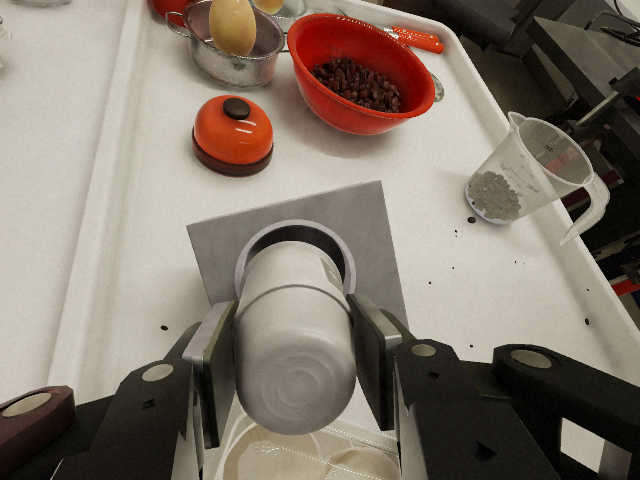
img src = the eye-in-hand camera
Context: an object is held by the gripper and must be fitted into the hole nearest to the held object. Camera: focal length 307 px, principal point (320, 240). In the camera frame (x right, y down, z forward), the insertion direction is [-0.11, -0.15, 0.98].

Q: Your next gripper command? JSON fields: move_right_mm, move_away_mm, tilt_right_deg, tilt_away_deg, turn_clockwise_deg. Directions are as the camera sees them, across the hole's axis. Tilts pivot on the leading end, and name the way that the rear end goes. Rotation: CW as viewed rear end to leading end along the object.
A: {"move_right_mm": 2.7, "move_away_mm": -4.3, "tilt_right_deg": 0, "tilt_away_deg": 0, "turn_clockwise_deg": 0}
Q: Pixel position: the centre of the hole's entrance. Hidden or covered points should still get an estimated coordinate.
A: (296, 279)
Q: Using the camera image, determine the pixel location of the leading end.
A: (291, 290)
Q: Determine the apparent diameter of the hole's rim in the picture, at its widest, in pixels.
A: 111
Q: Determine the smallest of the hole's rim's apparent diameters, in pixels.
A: 106
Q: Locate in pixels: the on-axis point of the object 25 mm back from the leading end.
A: (293, 311)
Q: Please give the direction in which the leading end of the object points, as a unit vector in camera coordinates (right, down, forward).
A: [-0.11, -0.16, 0.98]
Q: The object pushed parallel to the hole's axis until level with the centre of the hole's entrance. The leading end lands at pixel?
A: (291, 289)
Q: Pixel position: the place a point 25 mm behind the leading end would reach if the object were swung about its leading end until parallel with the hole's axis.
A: (293, 310)
